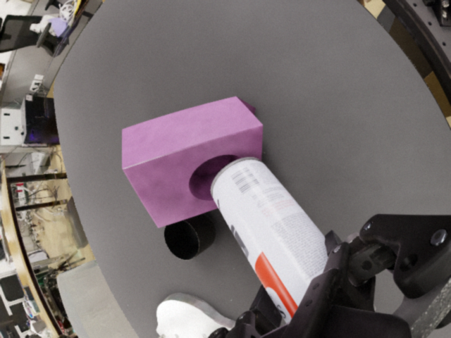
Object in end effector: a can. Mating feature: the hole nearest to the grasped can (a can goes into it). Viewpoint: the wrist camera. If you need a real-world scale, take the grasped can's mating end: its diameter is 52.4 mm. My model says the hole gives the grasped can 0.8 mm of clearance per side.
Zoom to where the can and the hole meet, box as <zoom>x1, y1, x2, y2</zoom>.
<zoom>170, 100, 390, 320</zoom>
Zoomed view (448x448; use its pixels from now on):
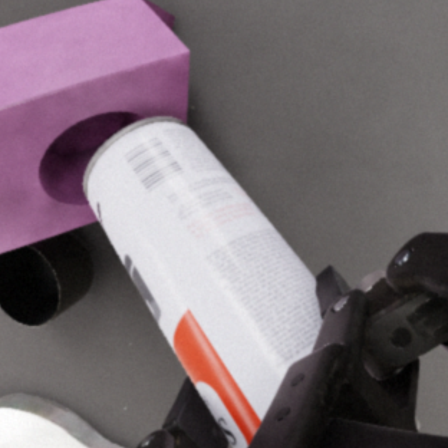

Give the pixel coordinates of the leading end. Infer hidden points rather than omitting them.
x=139, y=165

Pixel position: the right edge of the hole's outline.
x=158, y=132

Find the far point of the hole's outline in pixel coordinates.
x=120, y=194

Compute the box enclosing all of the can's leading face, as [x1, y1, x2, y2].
[82, 115, 192, 208]

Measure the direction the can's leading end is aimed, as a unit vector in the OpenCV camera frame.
[-0.42, -0.63, 0.65]

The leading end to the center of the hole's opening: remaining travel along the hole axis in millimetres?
6 mm

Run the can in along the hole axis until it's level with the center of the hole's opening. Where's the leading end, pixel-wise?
x=134, y=155

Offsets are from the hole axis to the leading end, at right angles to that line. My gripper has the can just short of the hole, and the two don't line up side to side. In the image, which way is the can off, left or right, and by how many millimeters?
Right, 14 mm

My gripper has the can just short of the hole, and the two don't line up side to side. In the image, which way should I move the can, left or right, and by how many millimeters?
Left, 14 mm

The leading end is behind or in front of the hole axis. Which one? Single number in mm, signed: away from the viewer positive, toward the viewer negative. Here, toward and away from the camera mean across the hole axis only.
6

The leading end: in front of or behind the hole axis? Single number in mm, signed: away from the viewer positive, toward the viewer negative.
6

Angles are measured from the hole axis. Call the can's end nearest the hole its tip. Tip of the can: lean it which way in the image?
Right

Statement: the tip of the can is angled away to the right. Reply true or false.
false
